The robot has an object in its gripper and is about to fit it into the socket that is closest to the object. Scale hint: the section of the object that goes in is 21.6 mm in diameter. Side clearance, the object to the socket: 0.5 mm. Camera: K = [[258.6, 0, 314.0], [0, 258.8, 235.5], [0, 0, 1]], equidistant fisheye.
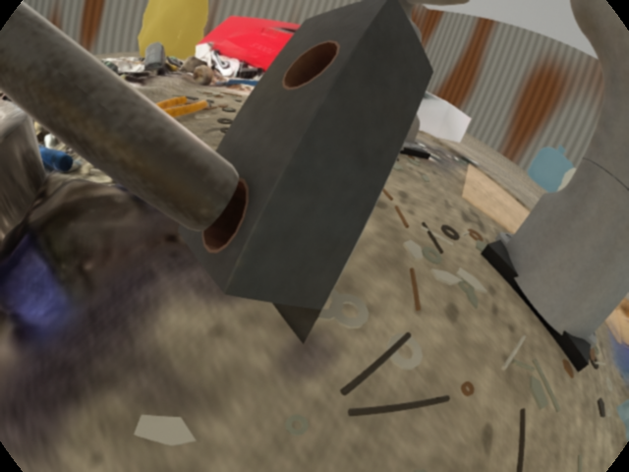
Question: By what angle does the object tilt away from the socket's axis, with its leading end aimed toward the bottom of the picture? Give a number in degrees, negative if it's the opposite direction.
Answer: +10

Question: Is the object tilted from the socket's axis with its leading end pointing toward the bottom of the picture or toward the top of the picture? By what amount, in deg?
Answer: 10° down

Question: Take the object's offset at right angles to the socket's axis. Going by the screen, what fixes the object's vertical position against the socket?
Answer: Bring it lower

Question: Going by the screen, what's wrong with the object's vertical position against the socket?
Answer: It's high
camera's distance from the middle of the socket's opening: 8.1 cm
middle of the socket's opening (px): [222, 213]
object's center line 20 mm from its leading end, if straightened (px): [155, 173]
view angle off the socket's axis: 63°
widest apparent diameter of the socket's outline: 74 px
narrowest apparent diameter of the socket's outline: 34 px

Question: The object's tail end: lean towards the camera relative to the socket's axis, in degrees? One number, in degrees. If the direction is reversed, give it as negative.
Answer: -8

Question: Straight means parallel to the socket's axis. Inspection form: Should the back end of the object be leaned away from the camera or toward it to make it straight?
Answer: The back end should be leaned 8° toward the camera.

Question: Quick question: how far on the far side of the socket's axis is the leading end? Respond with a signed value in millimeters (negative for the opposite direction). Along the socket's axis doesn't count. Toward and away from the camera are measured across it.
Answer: -2.7

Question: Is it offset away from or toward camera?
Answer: Toward
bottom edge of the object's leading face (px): [197, 232]
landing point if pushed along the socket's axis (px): [230, 207]
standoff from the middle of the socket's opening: 4.9 mm
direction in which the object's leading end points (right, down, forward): [0.62, 0.48, 0.62]
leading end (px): [216, 201]
